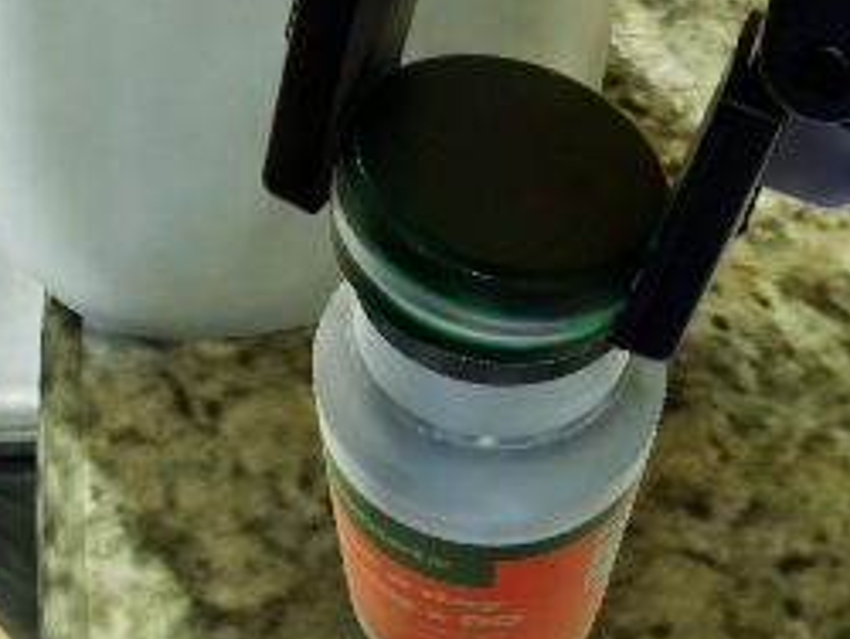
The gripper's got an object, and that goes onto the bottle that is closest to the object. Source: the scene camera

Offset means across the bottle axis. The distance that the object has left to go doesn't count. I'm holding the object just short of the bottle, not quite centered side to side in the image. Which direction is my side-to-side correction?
Rightward.
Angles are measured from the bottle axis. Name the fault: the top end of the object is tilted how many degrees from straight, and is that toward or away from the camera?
4.4 degrees away from the camera
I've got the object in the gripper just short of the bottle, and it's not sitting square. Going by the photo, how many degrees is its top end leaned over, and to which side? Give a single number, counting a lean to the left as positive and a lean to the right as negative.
-9.5°
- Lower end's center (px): (486, 236)
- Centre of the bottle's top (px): (499, 260)
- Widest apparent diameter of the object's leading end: 321 px
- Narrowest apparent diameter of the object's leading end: 226 px
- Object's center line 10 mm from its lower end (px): (505, 178)
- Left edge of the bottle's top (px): (351, 246)
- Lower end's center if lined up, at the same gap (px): (501, 237)
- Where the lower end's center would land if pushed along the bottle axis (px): (484, 260)
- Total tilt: 10.4 deg
